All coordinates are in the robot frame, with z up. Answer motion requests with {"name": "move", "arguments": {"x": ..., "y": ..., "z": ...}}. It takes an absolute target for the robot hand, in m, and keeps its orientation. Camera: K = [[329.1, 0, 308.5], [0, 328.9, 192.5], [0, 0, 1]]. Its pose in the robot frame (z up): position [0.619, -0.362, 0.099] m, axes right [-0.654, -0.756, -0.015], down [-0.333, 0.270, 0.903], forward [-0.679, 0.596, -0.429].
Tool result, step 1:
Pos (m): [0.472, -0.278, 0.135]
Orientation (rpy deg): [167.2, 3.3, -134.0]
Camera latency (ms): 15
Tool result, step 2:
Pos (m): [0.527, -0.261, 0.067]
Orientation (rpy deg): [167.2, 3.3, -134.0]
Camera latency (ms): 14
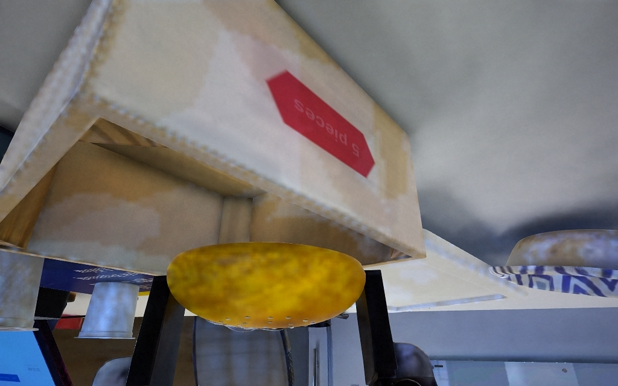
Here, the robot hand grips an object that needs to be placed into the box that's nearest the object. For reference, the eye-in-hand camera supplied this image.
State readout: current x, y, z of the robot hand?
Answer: [0.527, -0.261, 0.067]
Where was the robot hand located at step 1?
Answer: [0.472, -0.278, 0.135]
